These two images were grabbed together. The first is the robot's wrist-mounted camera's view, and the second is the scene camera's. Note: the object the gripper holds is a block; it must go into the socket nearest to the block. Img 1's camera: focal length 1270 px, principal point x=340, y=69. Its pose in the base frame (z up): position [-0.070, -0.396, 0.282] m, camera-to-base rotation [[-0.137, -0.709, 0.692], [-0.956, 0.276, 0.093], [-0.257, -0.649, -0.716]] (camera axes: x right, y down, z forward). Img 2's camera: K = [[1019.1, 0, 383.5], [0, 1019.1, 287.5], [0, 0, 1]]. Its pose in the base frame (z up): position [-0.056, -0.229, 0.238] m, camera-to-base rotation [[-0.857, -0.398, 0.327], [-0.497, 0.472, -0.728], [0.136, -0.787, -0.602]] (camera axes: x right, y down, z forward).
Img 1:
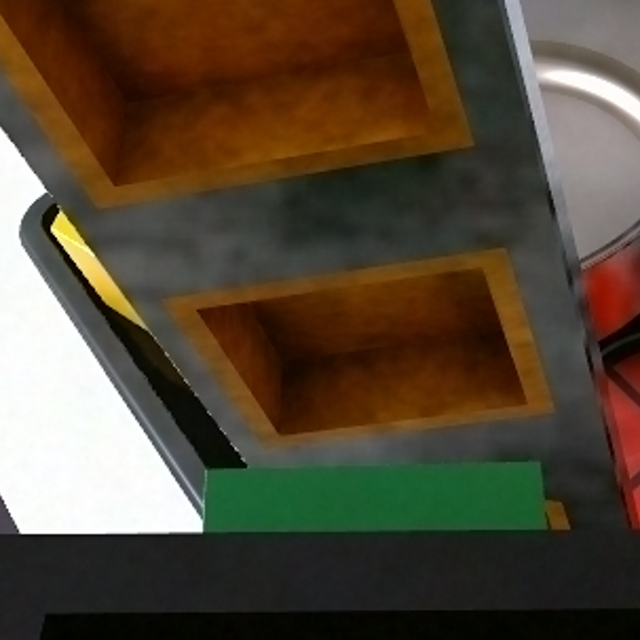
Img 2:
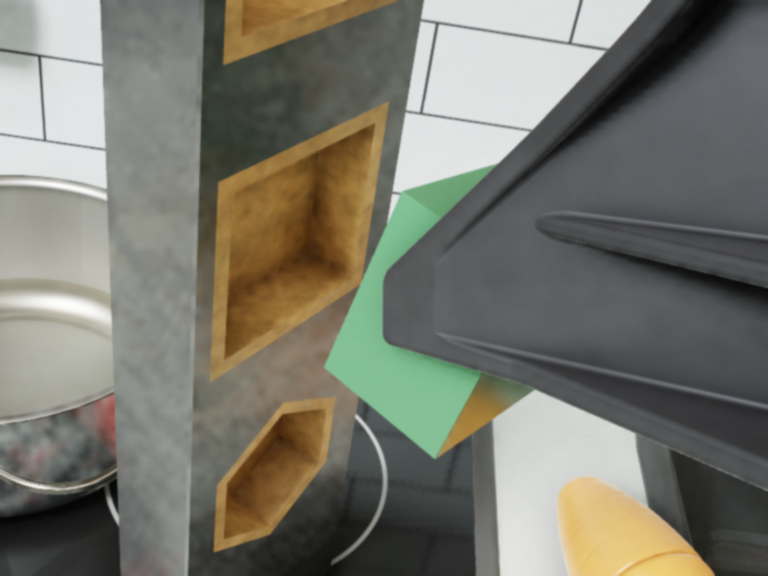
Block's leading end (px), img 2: x=421, y=259
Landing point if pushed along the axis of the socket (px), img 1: x=372, y=326
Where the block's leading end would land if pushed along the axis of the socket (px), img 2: x=312, y=198
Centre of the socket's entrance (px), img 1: x=371, y=359
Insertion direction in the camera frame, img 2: [-0.78, -0.46, 0.43]
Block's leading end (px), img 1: x=375, y=512
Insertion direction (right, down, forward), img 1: [0.00, -0.74, 0.67]

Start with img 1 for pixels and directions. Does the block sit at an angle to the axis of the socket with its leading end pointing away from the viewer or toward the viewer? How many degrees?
Toward, 7.4 degrees
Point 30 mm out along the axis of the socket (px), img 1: x=375, y=568

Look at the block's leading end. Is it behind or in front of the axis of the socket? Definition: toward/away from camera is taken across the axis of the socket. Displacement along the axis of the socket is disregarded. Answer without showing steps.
In front

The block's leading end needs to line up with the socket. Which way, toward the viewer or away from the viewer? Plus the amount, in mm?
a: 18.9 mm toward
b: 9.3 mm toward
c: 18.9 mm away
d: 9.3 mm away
d
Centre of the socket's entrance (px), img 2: x=300, y=240
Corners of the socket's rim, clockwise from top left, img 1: x=195, y=309, x=482, y=267, x=528, y=404, x=279, y=436
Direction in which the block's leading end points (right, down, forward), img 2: [-0.74, -0.57, 0.36]

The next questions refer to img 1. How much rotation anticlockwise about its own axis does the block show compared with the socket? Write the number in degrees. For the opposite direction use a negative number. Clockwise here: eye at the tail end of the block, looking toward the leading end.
-12.5
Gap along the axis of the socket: 26.5 mm
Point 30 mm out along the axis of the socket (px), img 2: x=421, y=312
